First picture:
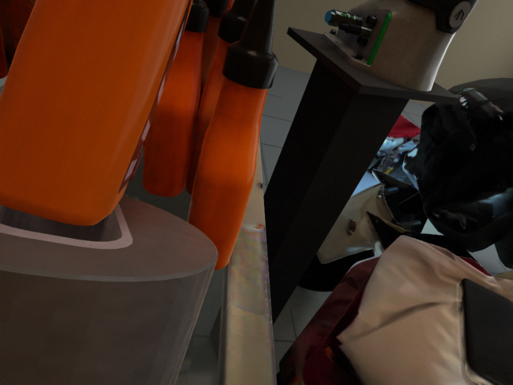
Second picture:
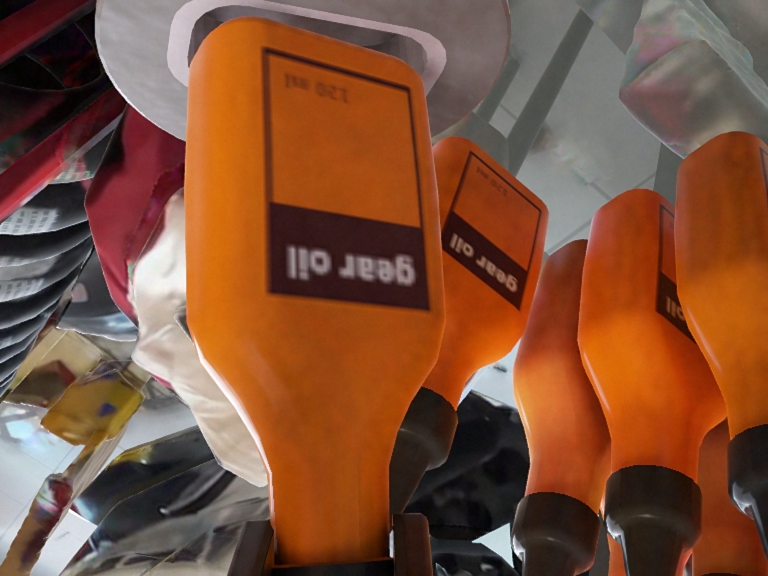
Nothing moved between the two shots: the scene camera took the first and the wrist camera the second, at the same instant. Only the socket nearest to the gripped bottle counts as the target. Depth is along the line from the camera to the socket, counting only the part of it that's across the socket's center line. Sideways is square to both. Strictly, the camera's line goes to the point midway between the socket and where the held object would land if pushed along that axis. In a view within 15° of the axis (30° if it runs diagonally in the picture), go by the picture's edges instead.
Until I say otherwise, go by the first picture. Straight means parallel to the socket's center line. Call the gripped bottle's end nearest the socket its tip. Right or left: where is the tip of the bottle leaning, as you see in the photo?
left
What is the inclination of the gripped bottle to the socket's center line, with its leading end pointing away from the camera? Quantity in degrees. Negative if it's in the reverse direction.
-1
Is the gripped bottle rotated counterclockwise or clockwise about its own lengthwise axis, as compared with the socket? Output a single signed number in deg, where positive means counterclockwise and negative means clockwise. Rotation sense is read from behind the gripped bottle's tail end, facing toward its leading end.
-11
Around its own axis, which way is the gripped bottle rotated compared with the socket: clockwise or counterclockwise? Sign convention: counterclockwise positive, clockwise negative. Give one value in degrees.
-11
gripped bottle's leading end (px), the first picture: [61, 199]
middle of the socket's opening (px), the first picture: [62, 205]
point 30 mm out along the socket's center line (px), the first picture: [91, 111]
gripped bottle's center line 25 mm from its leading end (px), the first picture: [89, 122]
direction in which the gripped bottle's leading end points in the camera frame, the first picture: [-0.35, 0.94, 0.01]
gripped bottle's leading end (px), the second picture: [309, 68]
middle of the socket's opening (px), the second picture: [309, 63]
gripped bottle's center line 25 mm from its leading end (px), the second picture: [313, 157]
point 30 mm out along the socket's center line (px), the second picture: [312, 168]
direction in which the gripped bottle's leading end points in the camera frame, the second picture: [-0.07, -0.94, 0.32]
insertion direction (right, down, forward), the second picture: [-0.07, -0.93, 0.37]
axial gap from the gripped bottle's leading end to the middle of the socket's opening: 1.8 mm
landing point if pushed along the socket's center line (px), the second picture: [309, 61]
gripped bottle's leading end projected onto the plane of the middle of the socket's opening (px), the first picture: [59, 205]
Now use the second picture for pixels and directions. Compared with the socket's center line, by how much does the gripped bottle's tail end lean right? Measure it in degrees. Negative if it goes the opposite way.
0
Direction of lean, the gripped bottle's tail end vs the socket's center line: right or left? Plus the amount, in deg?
0°
